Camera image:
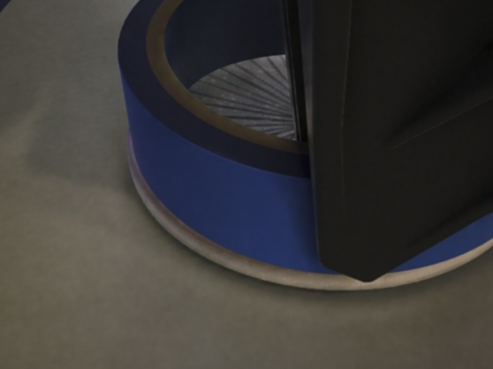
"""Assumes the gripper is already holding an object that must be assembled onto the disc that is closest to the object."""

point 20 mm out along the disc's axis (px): (328, 55)
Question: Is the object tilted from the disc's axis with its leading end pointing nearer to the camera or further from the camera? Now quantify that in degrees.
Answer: further, 0.8°
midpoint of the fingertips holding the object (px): (333, 242)
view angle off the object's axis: 52.8°
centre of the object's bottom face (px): (325, 117)
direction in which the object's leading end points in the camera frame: [0.05, 0.76, 0.65]
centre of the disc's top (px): (323, 120)
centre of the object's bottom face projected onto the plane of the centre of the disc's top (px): (323, 142)
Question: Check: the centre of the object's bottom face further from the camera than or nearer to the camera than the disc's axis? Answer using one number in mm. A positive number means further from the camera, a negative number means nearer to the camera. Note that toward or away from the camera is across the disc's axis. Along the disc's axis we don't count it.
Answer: -9
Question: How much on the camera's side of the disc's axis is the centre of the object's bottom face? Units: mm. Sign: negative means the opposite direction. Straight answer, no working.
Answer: 9
